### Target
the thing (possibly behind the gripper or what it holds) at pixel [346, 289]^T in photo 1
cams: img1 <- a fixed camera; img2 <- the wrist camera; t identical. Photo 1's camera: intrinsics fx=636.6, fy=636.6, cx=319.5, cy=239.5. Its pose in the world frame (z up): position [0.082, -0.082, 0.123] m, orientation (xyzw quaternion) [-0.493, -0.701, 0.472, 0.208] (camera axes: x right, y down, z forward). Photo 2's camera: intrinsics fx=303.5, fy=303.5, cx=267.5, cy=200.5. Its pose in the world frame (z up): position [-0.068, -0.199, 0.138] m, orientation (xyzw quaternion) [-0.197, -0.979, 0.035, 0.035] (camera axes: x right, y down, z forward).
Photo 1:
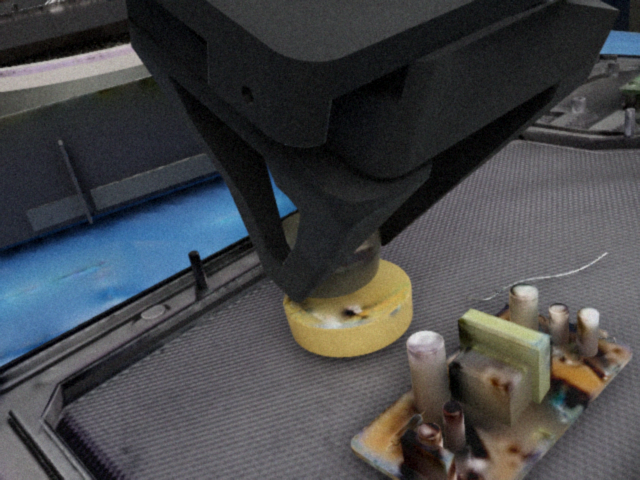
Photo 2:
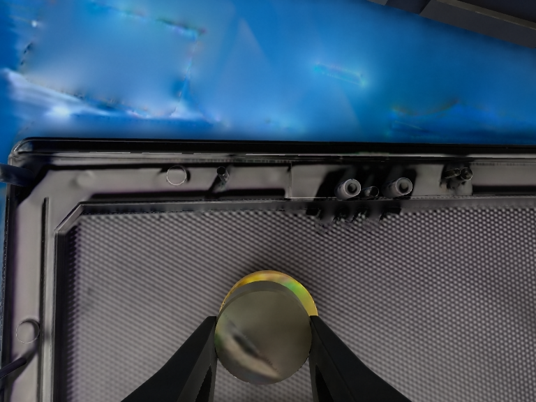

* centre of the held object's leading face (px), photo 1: (327,263)
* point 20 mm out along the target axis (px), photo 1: (335,231)
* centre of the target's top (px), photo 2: (268,324)
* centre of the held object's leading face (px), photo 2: (262,323)
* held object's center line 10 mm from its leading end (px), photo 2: (263,338)
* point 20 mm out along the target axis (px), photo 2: (272,344)
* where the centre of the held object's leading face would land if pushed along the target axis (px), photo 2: (261,315)
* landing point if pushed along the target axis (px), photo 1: (332,290)
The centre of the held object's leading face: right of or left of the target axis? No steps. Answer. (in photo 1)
left
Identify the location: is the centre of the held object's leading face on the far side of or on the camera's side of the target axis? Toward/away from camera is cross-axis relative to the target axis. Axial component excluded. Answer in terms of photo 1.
far side
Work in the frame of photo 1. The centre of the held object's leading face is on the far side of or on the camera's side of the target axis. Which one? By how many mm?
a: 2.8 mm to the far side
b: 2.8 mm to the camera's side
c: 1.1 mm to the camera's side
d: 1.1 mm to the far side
d
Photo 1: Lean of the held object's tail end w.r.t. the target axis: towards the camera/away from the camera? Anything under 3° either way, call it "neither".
towards
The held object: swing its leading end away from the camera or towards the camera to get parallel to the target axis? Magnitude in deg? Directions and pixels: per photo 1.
8.1° towards
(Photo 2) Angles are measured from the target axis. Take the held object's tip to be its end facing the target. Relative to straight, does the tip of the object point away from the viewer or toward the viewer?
toward
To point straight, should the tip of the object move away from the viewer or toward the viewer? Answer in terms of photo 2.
away
